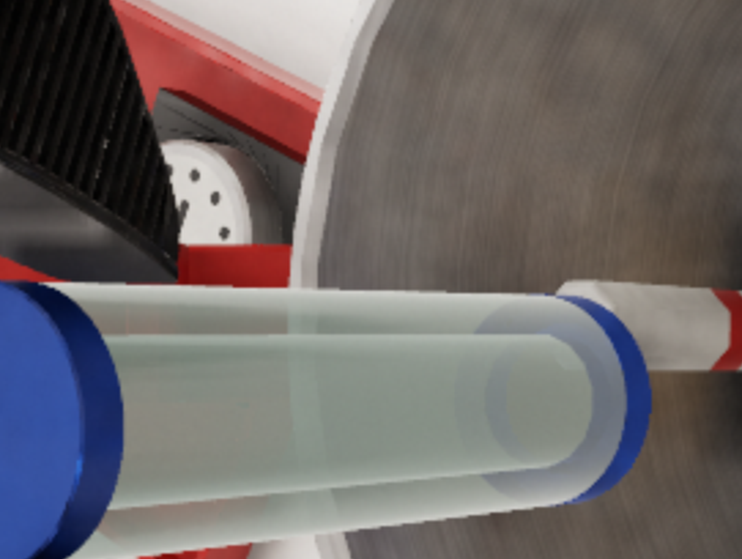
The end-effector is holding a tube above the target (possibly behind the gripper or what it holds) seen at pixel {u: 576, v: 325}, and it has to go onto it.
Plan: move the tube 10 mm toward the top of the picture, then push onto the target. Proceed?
Yes. It's already straight, so go ahead.
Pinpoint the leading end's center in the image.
x=564, y=399
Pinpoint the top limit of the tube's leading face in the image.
x=564, y=294
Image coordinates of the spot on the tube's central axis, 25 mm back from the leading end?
x=448, y=404
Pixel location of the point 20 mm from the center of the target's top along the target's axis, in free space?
x=484, y=322
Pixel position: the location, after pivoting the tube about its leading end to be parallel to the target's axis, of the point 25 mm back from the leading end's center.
x=446, y=401
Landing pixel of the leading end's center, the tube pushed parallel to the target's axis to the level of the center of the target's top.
x=569, y=399
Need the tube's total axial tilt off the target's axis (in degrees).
1.3
